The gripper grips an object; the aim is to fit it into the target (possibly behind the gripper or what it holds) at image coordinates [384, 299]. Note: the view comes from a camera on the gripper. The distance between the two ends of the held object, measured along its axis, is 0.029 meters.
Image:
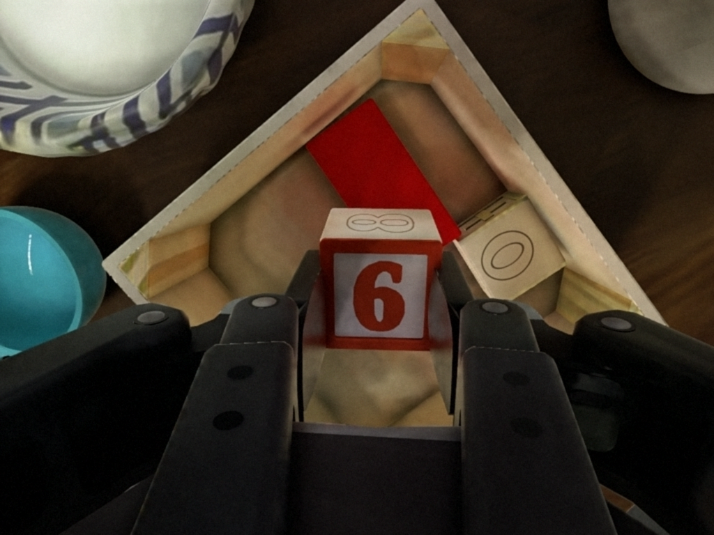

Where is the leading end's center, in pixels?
[379, 255]
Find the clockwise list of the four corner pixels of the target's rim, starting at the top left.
[119, 266], [421, 7], [657, 334], [355, 534]
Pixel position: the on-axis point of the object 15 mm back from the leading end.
[379, 275]
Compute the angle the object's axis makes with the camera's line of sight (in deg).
20
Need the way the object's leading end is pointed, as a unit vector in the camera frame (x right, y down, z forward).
[0.05, -0.36, 0.93]
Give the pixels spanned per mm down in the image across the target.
3.0
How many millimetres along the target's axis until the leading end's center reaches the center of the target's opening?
Hard to tell when looking along the axis: roughly 3 to 19 mm. A side view would settle it.
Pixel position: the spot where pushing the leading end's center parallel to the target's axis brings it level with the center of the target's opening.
[379, 250]
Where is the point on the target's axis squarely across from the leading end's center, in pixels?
[384, 307]
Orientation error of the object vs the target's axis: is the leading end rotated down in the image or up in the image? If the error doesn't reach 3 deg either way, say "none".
up
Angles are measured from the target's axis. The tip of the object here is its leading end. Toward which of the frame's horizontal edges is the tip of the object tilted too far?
Toward the top edge
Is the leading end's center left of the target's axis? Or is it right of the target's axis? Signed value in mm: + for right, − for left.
-2
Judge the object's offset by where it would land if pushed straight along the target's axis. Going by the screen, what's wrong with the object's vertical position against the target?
It's high
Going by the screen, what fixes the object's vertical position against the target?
Bring it lower
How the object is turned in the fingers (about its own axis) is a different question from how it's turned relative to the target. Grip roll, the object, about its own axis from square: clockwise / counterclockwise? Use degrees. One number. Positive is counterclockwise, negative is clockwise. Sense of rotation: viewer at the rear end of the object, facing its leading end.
0
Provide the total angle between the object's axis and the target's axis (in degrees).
10
